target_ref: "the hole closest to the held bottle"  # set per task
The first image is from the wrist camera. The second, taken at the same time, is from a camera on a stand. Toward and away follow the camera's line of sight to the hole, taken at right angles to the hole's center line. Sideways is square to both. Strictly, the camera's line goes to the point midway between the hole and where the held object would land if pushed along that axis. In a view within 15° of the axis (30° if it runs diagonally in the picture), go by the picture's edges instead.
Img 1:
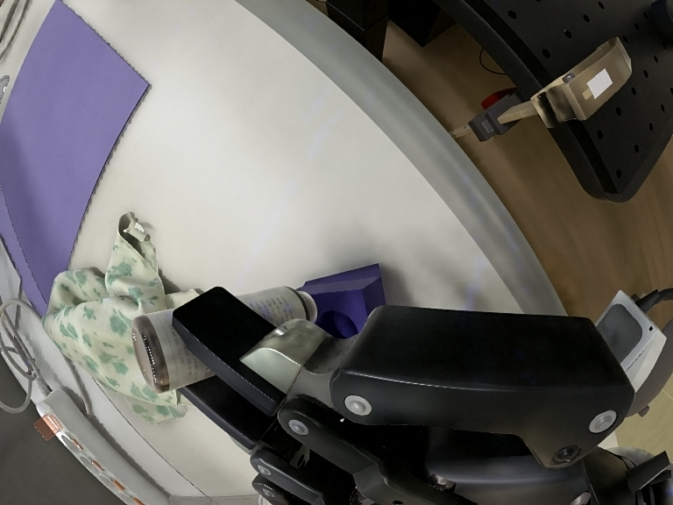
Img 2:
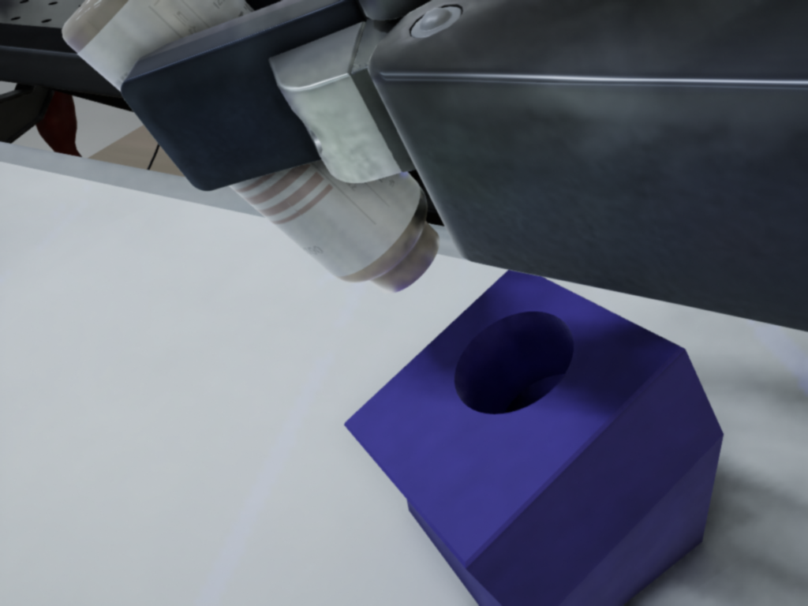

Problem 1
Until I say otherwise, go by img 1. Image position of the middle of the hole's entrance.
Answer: x=335, y=334

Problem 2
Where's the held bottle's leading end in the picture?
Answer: x=302, y=309

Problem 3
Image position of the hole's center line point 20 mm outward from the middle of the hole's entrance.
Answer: x=315, y=350

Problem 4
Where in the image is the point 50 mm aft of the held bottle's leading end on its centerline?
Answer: x=198, y=341

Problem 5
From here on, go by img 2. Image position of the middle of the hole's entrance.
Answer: x=511, y=360

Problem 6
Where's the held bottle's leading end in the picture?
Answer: x=407, y=260

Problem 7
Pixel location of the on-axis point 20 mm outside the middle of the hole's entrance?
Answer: x=464, y=290

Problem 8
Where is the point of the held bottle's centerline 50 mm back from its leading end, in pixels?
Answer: x=212, y=73

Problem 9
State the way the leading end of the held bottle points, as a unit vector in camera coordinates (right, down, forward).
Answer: [0.64, 0.58, 0.51]

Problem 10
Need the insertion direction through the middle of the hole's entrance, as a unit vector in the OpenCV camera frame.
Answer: [0.50, 0.66, 0.57]

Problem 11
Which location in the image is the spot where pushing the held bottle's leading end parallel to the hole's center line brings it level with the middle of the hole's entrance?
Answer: x=454, y=326

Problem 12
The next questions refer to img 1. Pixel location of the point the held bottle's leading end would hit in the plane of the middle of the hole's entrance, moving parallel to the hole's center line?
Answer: x=325, y=296

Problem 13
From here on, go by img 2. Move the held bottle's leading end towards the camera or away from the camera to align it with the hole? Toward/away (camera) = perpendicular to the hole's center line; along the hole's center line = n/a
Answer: towards

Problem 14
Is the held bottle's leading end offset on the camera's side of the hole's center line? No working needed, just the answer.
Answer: no

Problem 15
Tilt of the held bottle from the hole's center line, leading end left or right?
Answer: right

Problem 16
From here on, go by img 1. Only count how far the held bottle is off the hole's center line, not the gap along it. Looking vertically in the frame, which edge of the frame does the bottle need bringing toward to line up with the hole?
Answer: The bottom edge
